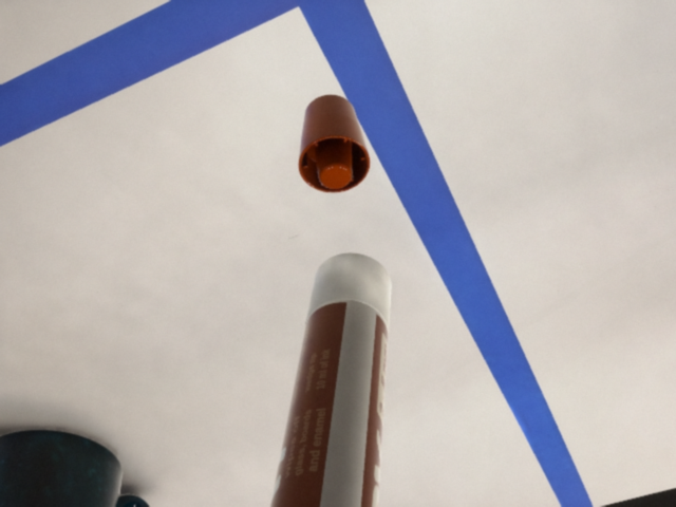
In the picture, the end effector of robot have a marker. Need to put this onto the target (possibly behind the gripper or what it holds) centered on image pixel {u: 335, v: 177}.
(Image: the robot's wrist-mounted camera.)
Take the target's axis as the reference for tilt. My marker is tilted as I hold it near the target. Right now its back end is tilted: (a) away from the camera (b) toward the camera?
b
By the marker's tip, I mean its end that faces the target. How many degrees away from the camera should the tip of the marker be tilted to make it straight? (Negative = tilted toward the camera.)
-9°
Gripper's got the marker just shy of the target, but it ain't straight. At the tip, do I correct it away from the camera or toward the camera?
Toward
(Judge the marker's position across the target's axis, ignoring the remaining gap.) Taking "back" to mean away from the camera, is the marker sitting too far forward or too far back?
too far back
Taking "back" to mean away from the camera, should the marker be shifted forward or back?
forward
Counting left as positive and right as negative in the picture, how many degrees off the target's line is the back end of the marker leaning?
8°
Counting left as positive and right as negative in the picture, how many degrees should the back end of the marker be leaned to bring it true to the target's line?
-8°
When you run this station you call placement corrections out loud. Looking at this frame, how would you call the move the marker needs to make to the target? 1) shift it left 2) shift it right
1
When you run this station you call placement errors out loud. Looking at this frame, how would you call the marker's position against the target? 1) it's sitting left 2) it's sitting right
2
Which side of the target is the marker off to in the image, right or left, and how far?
Right, 1.8 mm
